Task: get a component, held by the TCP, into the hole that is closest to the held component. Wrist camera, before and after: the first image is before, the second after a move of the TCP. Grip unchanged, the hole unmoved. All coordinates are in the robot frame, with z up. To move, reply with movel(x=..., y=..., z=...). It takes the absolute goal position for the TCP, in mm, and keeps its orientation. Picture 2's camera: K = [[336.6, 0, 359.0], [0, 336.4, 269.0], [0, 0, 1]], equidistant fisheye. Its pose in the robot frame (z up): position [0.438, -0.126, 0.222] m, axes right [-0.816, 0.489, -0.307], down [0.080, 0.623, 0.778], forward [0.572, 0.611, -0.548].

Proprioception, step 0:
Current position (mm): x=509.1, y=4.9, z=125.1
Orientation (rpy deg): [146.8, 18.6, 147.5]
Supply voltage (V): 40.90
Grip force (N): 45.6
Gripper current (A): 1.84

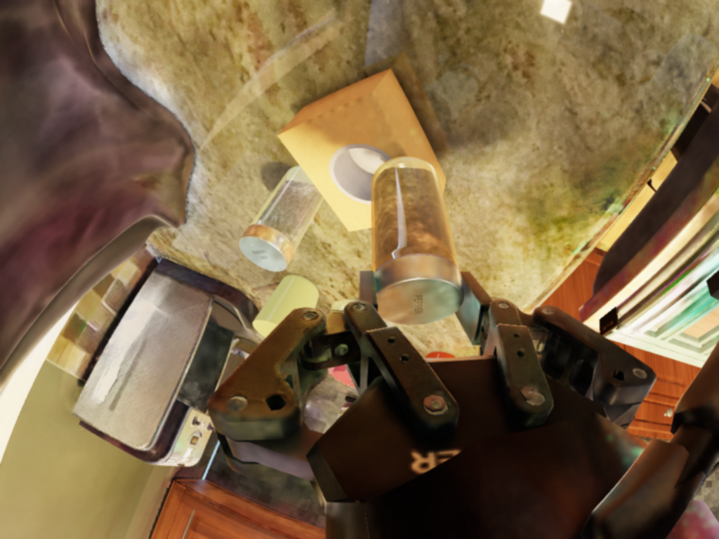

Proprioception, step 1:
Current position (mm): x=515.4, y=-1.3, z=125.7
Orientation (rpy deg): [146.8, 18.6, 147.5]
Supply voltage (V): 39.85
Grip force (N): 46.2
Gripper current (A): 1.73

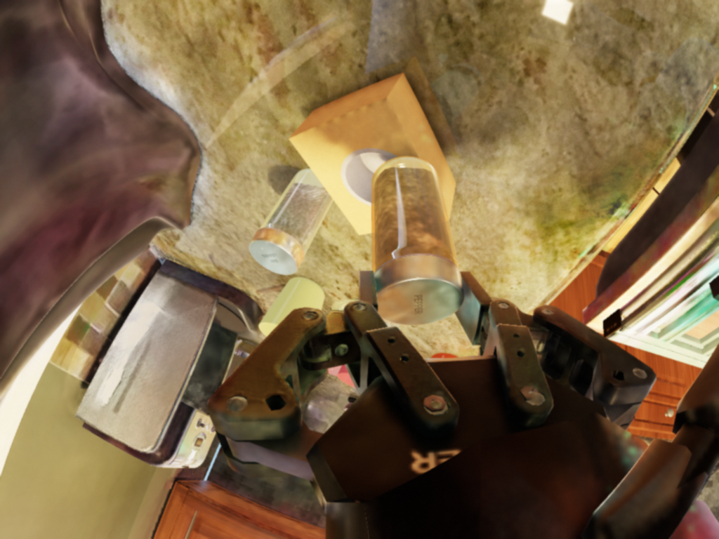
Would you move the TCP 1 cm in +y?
movel(x=515.4, y=8.7, z=125.7)
